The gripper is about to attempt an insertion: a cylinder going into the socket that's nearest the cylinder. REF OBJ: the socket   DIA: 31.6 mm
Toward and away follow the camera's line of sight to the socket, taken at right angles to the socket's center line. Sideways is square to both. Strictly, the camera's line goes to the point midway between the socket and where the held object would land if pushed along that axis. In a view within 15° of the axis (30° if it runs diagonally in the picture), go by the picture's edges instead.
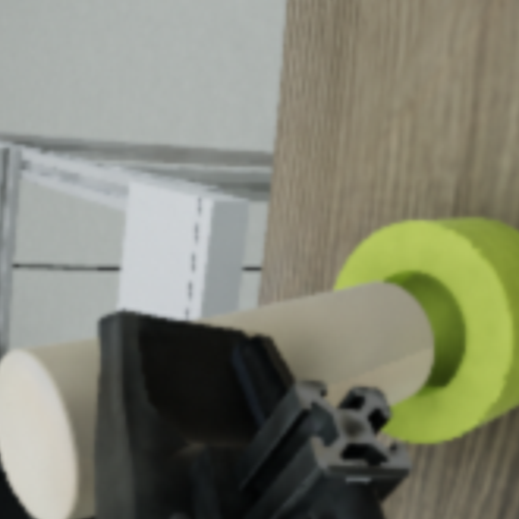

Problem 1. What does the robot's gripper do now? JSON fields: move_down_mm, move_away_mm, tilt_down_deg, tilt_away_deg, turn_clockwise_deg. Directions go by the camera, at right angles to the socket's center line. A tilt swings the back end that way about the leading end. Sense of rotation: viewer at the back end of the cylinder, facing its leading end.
{"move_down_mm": -0.2, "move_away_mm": -0.3, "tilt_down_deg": -3, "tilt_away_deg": 0, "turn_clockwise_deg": 0}
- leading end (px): (383, 342)
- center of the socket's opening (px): (411, 334)
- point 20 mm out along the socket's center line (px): (361, 346)
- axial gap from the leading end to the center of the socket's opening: 11.2 mm
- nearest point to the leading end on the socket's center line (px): (384, 341)
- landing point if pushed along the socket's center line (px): (410, 335)
